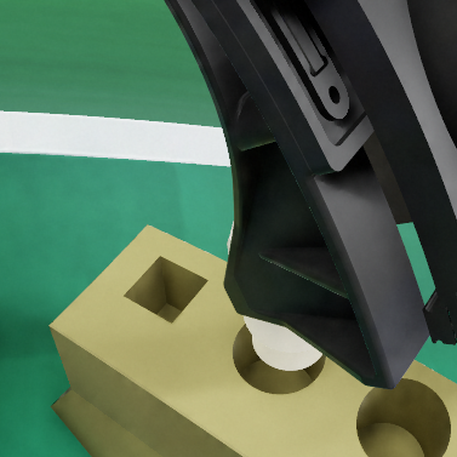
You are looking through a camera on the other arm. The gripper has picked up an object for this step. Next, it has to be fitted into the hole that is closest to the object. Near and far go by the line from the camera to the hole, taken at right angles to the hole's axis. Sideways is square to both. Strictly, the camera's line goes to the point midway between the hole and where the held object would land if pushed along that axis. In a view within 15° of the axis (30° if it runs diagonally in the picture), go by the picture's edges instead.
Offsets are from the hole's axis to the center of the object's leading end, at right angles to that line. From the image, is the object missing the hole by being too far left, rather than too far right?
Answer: No
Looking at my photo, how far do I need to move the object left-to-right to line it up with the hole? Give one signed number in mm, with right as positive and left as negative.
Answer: -3.5 mm
